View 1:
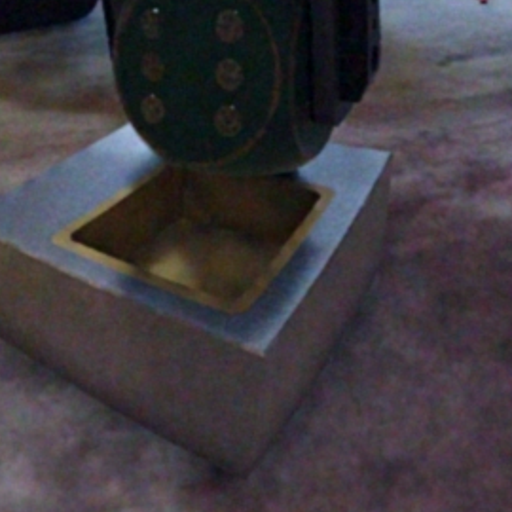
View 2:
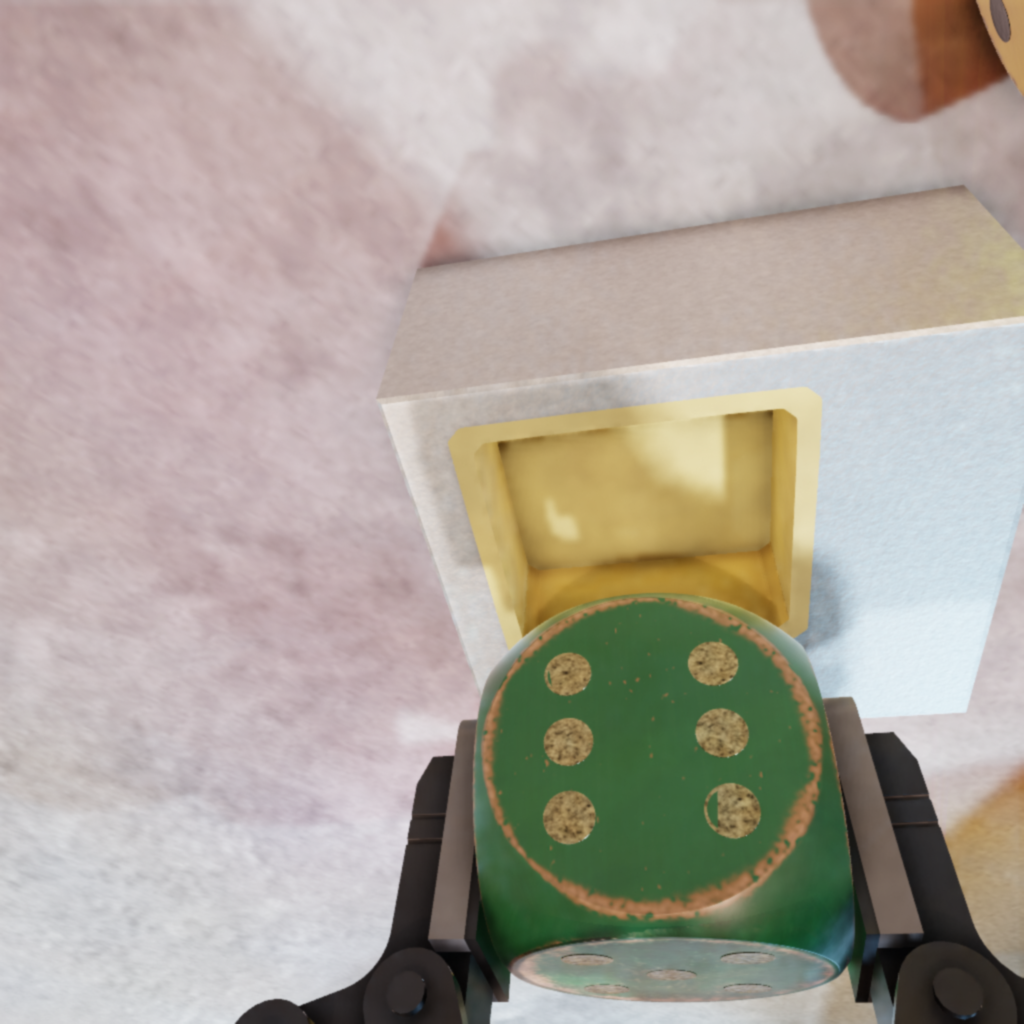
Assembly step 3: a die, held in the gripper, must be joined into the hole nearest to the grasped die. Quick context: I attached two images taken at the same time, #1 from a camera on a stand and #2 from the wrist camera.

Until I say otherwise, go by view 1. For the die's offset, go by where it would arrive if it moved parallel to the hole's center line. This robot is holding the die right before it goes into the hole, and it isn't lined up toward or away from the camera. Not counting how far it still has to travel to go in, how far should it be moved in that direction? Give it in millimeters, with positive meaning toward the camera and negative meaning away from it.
+13.8 mm
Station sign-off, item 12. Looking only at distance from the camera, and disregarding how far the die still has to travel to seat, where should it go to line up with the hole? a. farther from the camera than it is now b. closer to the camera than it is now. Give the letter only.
b
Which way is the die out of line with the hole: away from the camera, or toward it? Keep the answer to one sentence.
It is out of line away from the camera.
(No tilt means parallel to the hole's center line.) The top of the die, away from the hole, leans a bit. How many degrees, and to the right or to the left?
5° to the right
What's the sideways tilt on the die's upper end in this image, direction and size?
Right, 5°
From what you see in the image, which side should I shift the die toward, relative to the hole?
The left
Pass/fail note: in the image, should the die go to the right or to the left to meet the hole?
To the left
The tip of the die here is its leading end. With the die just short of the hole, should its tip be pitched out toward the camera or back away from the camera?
Back away from the camera
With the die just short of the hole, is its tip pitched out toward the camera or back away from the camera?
Out toward the camera
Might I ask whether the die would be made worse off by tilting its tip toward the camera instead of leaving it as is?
Yes
